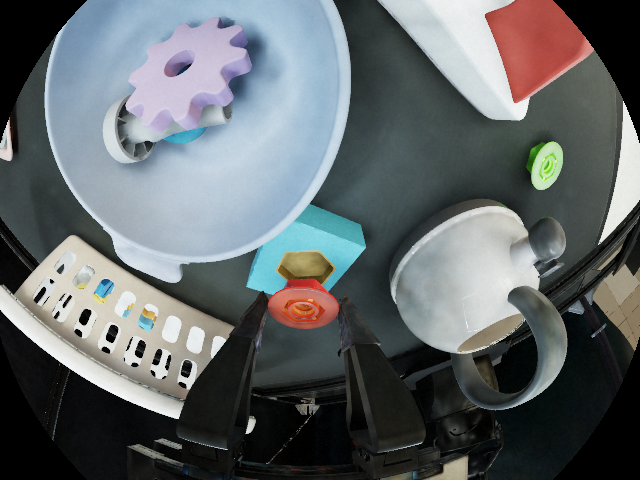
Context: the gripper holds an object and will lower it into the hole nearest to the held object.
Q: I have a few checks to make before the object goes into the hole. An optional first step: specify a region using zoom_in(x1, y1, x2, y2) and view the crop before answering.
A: zoom_in(260, 230, 370, 340)
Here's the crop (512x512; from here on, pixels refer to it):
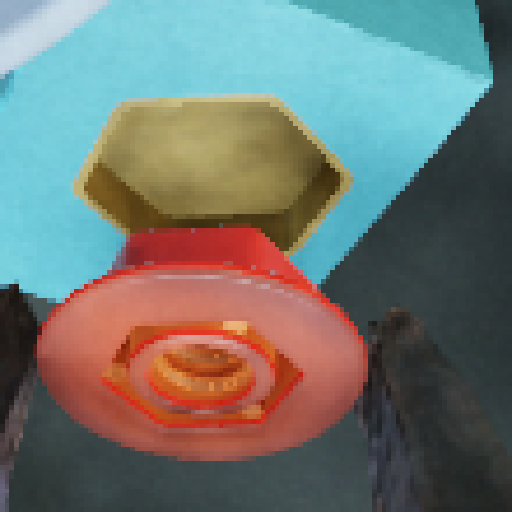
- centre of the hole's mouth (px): (211, 185)
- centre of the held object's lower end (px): (205, 295)
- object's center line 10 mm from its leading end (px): (201, 363)
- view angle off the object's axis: 50 degrees
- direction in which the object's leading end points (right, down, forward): [-0.01, -0.60, 0.80]

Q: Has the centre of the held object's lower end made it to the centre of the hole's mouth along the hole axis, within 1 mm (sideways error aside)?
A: no
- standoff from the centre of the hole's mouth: 17.4 mm
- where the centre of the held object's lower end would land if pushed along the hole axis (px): (209, 185)
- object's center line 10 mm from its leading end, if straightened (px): (202, 367)

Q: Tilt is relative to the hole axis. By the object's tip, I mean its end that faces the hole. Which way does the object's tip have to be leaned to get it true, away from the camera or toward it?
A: Toward

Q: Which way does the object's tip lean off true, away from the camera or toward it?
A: Away

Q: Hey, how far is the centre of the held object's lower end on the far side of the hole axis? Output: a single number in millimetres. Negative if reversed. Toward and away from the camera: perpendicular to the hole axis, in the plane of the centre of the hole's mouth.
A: 0.0

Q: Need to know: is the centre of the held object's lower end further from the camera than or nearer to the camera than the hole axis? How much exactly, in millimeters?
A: 0.0 mm
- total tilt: 4 degrees
